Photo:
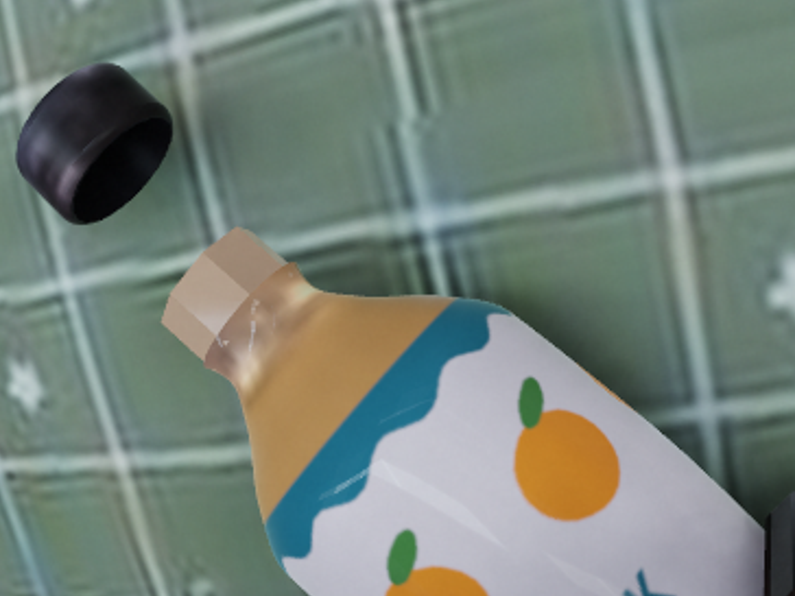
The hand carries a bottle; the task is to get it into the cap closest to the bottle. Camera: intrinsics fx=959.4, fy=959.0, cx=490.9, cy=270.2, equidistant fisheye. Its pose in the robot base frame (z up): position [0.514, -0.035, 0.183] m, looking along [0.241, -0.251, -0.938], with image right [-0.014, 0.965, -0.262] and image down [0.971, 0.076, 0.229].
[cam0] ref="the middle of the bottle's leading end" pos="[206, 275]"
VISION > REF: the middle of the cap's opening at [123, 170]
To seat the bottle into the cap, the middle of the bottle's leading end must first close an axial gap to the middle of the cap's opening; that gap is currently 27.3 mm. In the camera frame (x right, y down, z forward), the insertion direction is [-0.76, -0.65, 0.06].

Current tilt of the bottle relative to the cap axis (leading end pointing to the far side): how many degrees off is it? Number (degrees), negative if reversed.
-0.8

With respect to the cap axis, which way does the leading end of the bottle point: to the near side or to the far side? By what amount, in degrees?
Near side, 0.8 degrees

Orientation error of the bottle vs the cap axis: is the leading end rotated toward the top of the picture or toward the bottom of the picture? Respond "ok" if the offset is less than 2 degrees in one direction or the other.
ok

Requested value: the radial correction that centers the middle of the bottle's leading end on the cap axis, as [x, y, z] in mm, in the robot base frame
[-2.6, 2.0, -1.9]

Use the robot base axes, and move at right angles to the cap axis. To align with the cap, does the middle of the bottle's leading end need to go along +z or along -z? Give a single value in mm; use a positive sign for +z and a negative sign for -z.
-2

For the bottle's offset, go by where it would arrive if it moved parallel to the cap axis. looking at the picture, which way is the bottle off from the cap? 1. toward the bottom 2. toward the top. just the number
1

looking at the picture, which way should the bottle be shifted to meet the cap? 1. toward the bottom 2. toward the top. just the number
2

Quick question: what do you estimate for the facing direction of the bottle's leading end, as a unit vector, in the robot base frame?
[-0.60, -0.80, 0.01]

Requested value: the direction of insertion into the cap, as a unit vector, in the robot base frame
[-0.61, -0.80, -0.01]

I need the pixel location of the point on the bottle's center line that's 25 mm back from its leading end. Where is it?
[303, 362]

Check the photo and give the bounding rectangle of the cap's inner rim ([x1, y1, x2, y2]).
[73, 117, 170, 221]

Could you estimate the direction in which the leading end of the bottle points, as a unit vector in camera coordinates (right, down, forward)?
[-0.77, -0.64, 0.05]

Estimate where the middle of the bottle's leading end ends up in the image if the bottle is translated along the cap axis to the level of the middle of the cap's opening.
[110, 184]

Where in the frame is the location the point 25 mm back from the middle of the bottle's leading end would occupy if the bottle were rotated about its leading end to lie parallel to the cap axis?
[302, 363]
